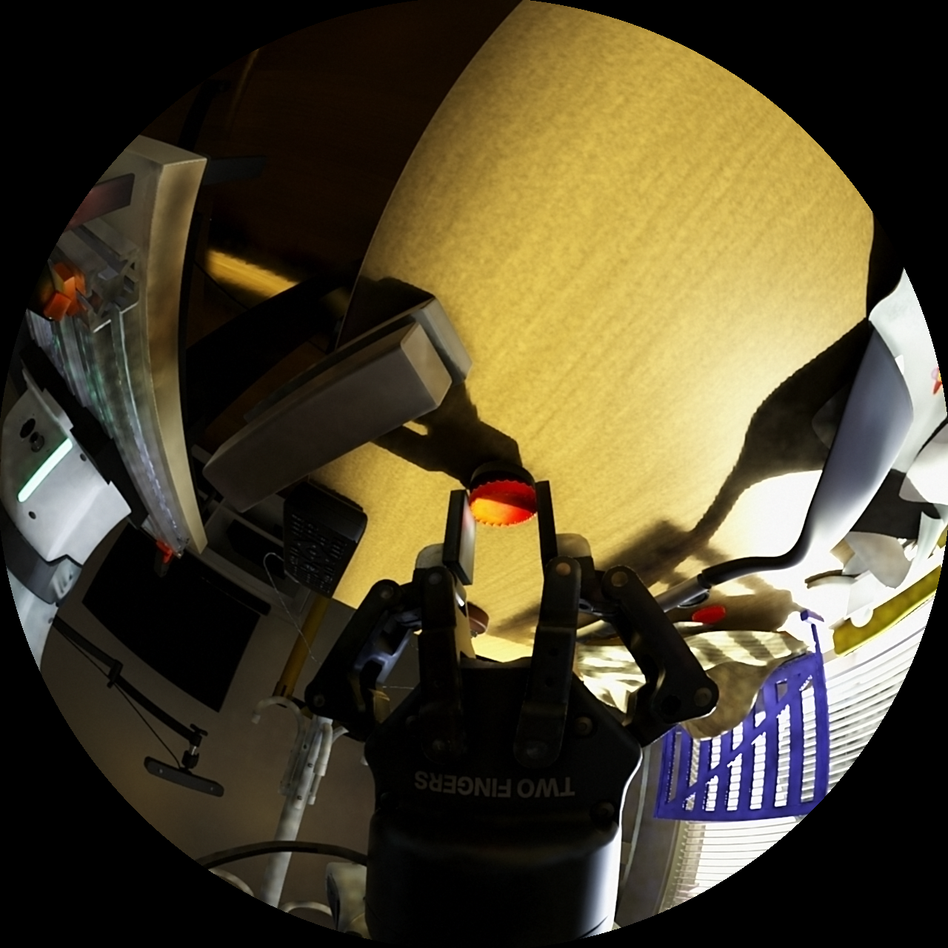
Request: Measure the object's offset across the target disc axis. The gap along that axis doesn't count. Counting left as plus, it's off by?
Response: -1 mm

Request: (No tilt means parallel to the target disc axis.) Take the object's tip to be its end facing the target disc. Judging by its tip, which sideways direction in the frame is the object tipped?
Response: Left

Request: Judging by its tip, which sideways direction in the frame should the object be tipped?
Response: Right

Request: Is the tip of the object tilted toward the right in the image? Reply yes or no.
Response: no

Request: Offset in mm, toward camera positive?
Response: 4 mm

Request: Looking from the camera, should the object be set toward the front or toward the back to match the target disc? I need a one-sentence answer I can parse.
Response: It should be set toward the back.

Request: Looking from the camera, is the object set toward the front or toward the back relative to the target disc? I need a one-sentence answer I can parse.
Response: It is set toward the front.

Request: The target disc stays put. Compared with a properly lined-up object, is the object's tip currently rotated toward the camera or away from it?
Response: The tip is rotated 8° toward the camera.

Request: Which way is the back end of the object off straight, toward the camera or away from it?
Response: Away from the camera, by 8°.
